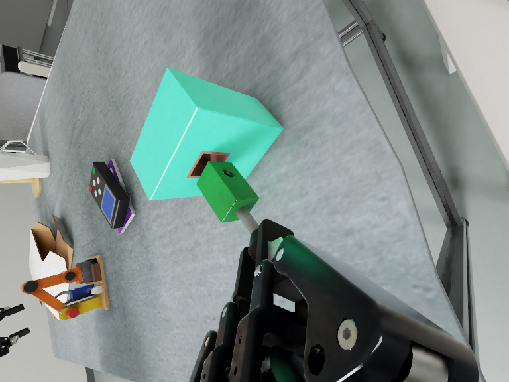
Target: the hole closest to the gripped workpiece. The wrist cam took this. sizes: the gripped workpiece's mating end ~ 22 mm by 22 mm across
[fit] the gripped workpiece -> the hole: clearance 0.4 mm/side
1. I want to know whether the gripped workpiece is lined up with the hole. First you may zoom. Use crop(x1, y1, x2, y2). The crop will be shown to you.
crop(160, 100, 310, 250)
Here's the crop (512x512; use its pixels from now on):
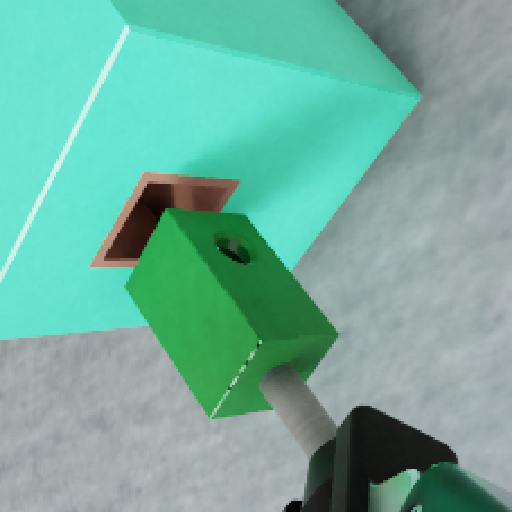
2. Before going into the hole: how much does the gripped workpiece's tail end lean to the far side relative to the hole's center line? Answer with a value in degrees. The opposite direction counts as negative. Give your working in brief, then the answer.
If it were straight, the gripped workpiece would be seen about 58° from end-on
It's seen about 53° from end-on
Its tail end leans 58 - 53 = 5° to the near side, so its leading end points to the far side
So: -5
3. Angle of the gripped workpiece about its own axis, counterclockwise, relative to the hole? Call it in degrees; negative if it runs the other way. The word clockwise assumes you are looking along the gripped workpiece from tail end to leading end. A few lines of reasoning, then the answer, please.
Across its leading end, its midline runs from (164, 286) to (207, 210)
Matched to the hole, that would run from (164, 286) to (207, 210)
So it's rolled about 0°
So: 0
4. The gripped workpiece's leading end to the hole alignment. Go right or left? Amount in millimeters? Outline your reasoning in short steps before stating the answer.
Leading end at (185, 249), hole at (166, 223)
Gap along the axis ≈ 8.5 mm
Pushed straight in, it lands at (166, 222)
Its miss has a component of 0.8 px right
Scale that way ≈ 4.52 px/mm
Offset = 0.8 / 4.52 = 0.2 mm
So: left, 0.2 mm
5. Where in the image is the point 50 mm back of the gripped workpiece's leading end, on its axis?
(308, 422)
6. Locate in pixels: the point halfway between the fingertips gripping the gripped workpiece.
(365, 483)
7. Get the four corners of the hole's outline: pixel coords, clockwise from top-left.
(148, 181), (228, 187), (182, 258), (102, 259)
